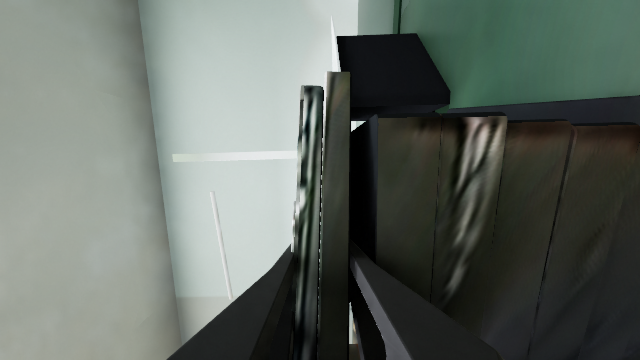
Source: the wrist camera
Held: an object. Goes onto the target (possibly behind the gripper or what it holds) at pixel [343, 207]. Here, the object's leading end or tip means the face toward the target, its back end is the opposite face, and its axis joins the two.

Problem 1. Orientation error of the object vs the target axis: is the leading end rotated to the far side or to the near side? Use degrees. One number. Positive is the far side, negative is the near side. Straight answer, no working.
1
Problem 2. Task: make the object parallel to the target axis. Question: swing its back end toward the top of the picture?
no
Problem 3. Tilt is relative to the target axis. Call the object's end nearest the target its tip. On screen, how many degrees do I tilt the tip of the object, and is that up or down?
3°, up
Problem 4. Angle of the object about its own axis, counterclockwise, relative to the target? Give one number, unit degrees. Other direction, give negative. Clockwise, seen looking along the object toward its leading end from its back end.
15
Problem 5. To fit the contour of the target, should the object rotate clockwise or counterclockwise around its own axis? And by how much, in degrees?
clockwise, 15°
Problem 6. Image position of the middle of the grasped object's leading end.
[332, 209]
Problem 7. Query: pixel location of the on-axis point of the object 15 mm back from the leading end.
[319, 209]
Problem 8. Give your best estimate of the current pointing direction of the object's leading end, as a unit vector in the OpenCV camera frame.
[1.00, 0.03, 0.00]
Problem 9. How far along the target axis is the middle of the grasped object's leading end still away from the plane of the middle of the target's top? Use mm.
13 mm
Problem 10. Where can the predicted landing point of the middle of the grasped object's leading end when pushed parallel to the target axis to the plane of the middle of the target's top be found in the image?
[343, 209]
